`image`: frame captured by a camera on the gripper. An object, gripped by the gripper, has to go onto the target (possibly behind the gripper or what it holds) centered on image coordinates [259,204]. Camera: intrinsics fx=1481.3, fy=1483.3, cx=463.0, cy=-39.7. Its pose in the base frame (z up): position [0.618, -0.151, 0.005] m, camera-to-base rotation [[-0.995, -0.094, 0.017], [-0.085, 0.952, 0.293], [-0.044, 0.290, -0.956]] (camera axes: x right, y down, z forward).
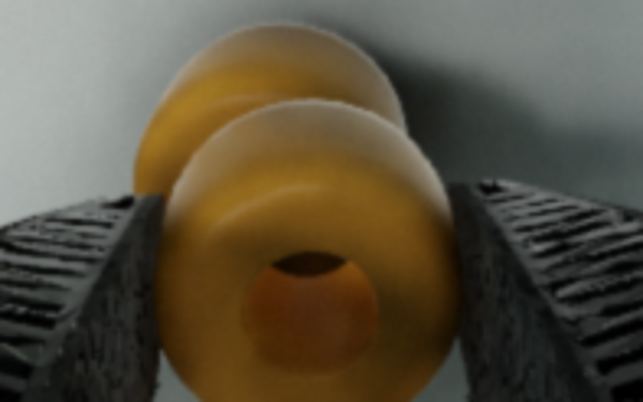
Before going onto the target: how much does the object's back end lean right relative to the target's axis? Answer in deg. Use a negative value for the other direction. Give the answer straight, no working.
8

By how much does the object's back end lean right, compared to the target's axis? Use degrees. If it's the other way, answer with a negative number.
8

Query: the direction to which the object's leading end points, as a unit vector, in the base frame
[0.16, 0.04, -0.99]

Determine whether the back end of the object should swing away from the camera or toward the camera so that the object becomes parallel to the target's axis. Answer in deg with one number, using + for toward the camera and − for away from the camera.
-5

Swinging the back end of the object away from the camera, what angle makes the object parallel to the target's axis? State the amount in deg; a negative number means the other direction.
5

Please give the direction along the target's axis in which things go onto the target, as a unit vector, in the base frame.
[0.00, 0.00, -1.00]

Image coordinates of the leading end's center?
(308, 221)

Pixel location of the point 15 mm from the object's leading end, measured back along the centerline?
(310, 292)

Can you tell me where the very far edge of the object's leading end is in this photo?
(268, 337)

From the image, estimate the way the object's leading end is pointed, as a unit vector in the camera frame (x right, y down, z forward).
[-0.12, -0.26, 0.96]

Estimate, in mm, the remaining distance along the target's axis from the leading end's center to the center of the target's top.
3.2 mm

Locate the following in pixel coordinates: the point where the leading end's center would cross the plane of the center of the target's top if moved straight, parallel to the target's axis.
(312, 207)
